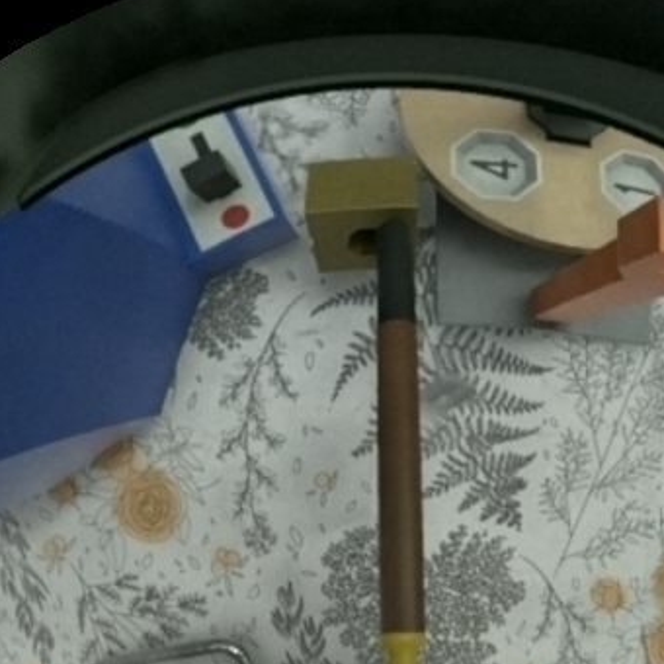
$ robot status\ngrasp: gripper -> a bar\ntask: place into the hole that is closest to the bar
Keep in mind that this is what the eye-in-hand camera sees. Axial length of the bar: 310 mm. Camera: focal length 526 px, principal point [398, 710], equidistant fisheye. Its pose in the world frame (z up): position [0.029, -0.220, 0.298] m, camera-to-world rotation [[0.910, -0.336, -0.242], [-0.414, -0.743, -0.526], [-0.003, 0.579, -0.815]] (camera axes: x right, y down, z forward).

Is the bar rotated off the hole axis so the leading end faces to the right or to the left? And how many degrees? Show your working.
Leading end at [394, 226]
50 mm back along its center line: [396, 330]
If it were straight, that would be at [398, 331]
The difference has a component of 1.2 px to the left
At about 3.34 px/mm, that's 1.2 / 3.34 = 0.4 mm
Its rear end leans asin(0.4 / 50) = 0° that way
Answer: 0°
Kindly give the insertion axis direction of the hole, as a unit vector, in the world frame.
[0.34, 0.80, -0.49]
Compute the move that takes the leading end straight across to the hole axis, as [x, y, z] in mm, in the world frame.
[-10.5, -1.2, -9.2]
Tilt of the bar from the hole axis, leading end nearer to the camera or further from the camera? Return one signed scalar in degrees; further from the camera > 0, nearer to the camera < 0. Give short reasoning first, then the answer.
If it were straight, the bar would be seen about 43° from end-on
It's seen about 43° from end-on
Its rear end leans 43 - 43 = 0°
Answer: 0
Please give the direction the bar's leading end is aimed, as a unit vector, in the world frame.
[0.34, 0.80, -0.50]
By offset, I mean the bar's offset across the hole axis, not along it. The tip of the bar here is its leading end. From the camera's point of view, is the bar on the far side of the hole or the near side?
The near side
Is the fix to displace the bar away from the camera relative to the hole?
Yes
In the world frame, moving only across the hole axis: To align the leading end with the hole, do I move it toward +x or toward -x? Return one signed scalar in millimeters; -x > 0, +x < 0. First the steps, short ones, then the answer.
Move to the right ≈ -8.9 mm, along [0.92, -0.40, -0.03]
Move further from the camera ≈ 10.8 mm, along [-0.22, -0.44, -0.87]
x: -8.9 × 0.92 + 10.8 × -0.22 = -10.6 mm
Answer: +10.6
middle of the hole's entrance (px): [369, 242]
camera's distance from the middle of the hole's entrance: 21.5 cm
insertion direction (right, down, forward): [-0.02, -0.99, -0.10]
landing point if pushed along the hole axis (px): [394, 222]
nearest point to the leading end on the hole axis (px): [369, 246]
